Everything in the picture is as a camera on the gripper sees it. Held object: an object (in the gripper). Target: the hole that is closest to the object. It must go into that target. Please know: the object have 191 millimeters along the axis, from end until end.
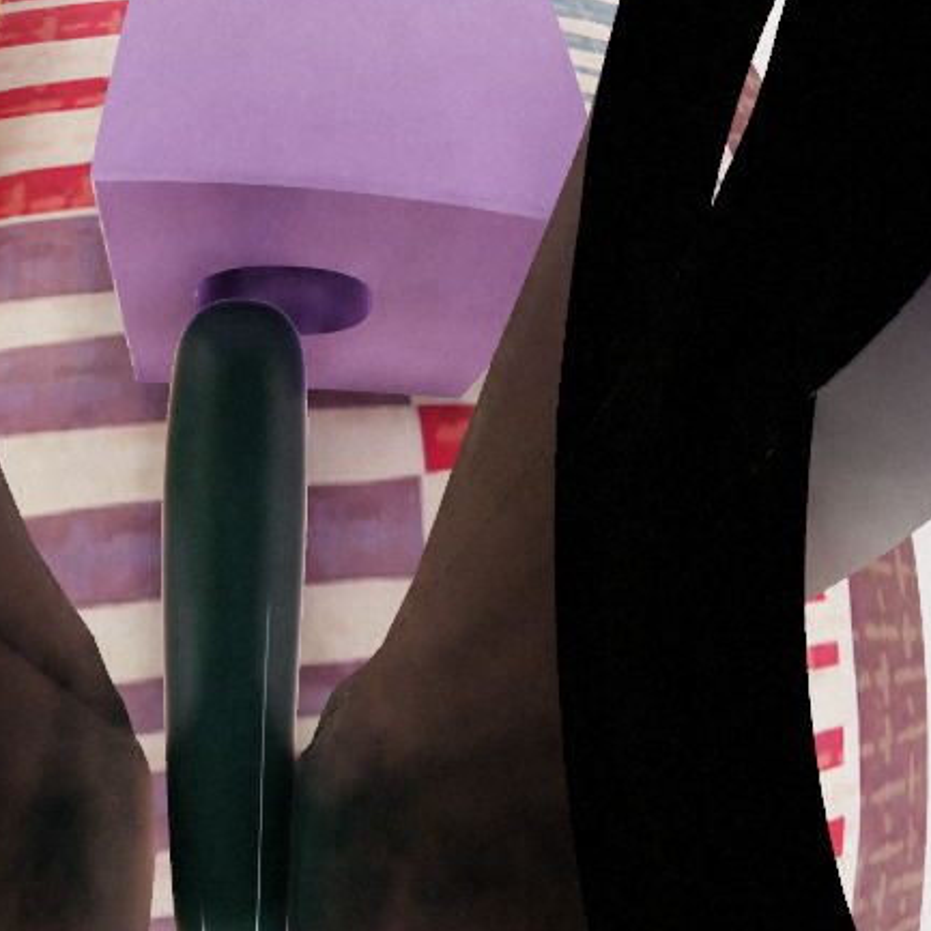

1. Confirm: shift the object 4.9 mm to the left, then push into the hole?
No. That move goes the wrong way. Move the object 4.9 mm to the right. Then slide it straight in.
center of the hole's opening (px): (283, 303)
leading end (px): (242, 305)
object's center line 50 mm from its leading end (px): (230, 746)

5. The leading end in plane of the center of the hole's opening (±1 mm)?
yes
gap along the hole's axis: 0.3 mm
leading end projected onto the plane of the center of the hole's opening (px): (242, 303)
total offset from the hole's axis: 4.9 mm
